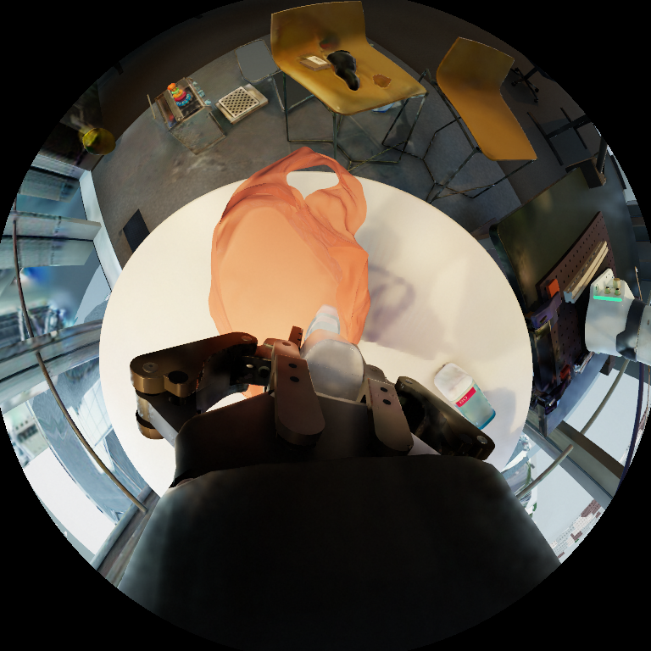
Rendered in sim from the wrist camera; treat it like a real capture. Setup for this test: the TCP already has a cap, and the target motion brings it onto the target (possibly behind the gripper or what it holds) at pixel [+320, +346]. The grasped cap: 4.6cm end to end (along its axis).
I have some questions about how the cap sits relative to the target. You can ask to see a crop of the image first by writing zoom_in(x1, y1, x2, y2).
zoom_in(240, 280, 390, 430)
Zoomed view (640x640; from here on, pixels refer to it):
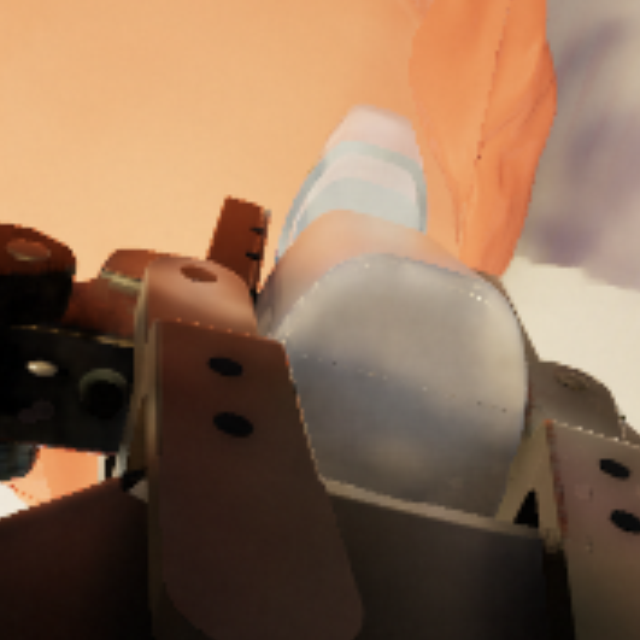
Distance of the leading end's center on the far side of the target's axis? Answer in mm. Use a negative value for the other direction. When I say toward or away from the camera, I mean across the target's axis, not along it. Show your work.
Leading end at [339, 366], target at [345, 285]
Gap along the axis ≈ 40.2 mm
Pushed straight on, it lands at [349, 286]
Its miss has a component of 0.6 px further from the camera
Scale that way ≈ 5.2 px/mm
Offset = 0.6 / 5.2 = 0.1 mm
Answer: +0.1
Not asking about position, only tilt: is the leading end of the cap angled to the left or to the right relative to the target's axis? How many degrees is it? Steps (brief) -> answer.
Leading end at [339, 366]
30 mm back along its center line: [357, 432]
If it were straight, that would be at [327, 460]
The difference has a component of 26.0 px to the right
At about 8.62 px/mm, that's 26.0 / 8.62 = 3.0 mm
Its back end leans asin(3.0 / 30) = 6° that way, so its leading end points to the left
Answer: Left, 6°
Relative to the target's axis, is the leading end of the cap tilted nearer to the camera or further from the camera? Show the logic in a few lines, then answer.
If it were straight, the cap would be seen about 22° from end-on
It's seen about 15° from end-on
Its back end leans 22 - 15 = 7° nearer to the camera, so its leading end points further from the camera
Answer: Further
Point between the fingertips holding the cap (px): [346, 296]
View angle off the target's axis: 17°
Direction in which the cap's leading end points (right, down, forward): [-0.10, -0.08, 0.99]
